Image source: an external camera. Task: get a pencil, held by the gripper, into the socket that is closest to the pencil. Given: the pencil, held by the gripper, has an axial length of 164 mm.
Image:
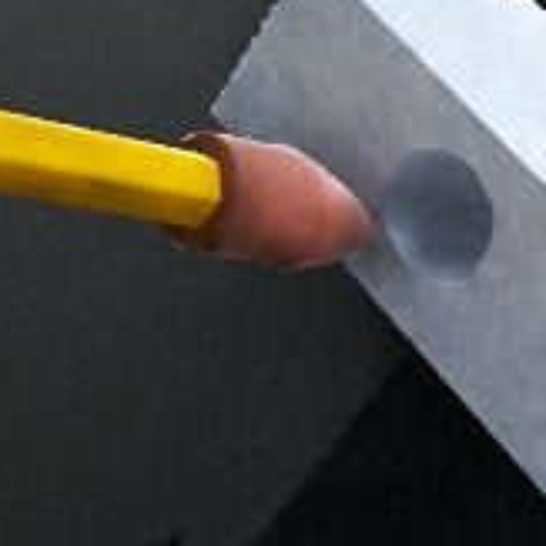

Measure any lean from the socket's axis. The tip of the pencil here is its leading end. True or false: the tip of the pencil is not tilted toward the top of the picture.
True

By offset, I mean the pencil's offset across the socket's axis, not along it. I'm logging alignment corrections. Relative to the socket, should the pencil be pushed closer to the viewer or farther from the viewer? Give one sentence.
It should be pushed closer to the viewer.

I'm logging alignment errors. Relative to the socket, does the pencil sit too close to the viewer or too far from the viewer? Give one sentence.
It sits too far from the viewer.

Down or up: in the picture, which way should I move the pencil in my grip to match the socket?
up

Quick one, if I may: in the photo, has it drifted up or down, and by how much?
Down, 1 mm

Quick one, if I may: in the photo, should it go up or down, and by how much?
Up, 1 mm

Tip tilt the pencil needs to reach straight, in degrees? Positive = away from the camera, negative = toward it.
+2°

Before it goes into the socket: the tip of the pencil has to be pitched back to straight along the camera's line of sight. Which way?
Away from the lens

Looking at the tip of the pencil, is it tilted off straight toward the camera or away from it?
Toward
